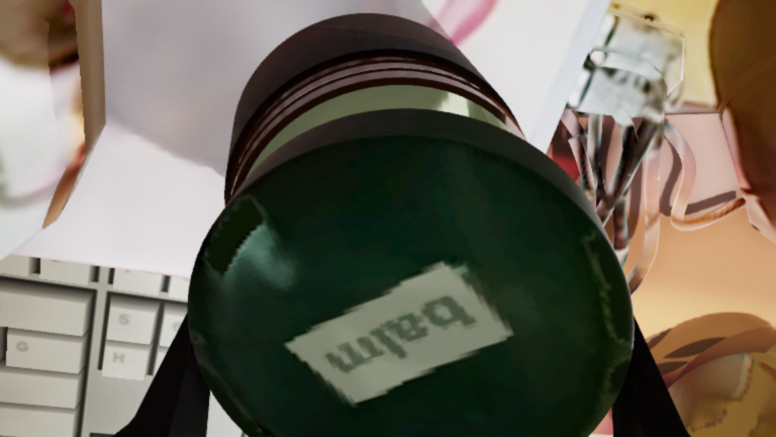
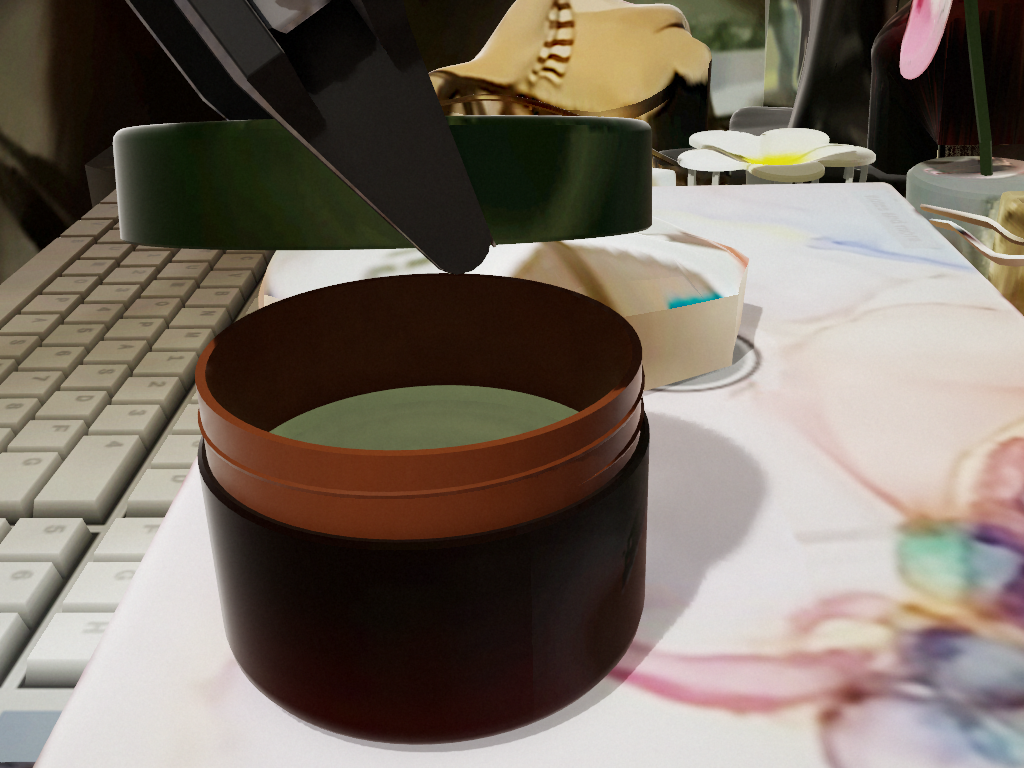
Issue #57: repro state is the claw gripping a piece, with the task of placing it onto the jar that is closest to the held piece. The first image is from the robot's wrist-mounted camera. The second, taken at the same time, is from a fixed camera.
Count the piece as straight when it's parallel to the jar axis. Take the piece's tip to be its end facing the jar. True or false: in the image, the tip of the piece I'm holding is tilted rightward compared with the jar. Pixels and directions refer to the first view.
True

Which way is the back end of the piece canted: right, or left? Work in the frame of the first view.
It's canted left.

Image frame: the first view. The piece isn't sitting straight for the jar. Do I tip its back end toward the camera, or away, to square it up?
Away

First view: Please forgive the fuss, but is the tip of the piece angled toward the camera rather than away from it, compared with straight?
No

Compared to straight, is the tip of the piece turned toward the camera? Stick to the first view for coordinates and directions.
No

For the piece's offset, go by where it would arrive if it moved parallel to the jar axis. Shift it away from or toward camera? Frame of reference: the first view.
Toward

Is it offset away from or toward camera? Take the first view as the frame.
Away

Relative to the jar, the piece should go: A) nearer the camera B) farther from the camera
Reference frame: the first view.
A
